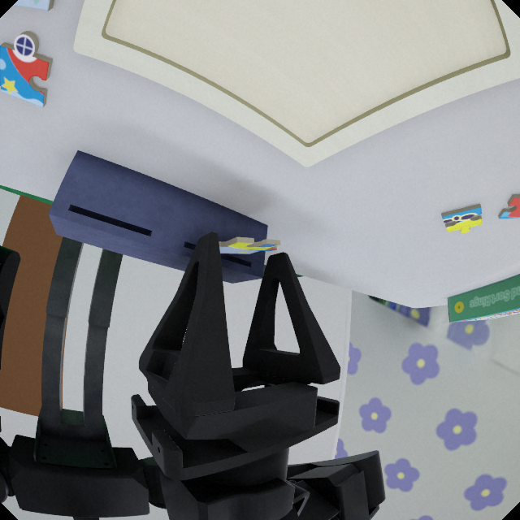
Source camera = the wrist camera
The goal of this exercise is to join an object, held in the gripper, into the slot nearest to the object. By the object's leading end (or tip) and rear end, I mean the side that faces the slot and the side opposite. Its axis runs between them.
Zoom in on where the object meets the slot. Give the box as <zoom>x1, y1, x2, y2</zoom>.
<zoom>140, 200, 270, 330</zoom>
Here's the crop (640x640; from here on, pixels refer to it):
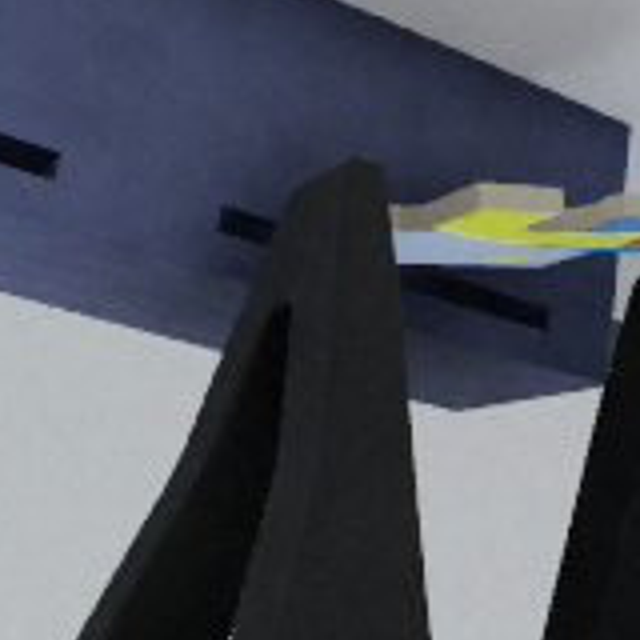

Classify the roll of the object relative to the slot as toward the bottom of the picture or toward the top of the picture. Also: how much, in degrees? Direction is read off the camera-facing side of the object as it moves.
15.0° down

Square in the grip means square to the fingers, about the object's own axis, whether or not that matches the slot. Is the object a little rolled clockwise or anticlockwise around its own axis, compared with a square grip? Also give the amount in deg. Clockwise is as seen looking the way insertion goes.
11.0° anticlockwise

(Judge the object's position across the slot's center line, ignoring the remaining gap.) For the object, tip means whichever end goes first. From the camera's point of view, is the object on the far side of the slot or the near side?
The far side

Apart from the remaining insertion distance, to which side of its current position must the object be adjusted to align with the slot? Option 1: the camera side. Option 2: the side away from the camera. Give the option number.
1

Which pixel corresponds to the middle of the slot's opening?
(395, 272)

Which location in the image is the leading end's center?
(446, 254)

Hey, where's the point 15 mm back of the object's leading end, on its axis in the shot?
(518, 229)

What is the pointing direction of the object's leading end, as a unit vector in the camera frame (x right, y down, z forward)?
[-0.64, 0.16, 0.75]

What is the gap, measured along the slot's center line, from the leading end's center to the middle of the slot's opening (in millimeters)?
6

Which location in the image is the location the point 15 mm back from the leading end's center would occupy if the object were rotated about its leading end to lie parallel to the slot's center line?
(517, 227)

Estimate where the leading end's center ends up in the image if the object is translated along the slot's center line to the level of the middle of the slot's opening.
(419, 264)

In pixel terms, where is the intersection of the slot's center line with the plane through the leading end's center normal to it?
(422, 262)
